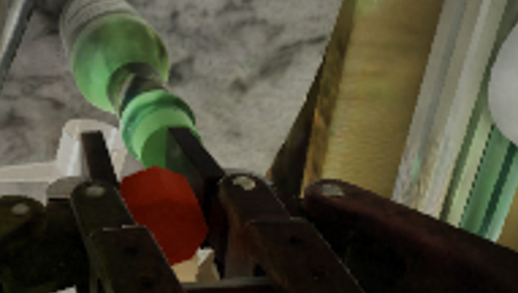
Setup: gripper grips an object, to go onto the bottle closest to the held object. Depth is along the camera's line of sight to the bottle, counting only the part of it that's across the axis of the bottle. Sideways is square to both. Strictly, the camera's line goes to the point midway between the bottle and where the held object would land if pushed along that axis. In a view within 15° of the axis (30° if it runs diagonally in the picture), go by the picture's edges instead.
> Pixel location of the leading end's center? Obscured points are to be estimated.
x=152, y=203
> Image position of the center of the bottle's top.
x=172, y=152
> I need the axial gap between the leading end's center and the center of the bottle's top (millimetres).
33
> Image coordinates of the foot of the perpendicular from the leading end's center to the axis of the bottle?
x=205, y=208
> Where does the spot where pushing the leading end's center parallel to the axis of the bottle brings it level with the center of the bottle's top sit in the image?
x=127, y=147
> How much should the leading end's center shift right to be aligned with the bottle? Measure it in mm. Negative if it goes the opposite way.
13
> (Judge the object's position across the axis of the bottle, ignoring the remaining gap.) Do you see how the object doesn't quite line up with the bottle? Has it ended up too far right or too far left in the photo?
It's ended up too far left.
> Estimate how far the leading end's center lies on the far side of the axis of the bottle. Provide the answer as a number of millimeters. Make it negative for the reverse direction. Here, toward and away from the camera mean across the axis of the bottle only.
-9
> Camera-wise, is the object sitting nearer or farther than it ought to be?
nearer
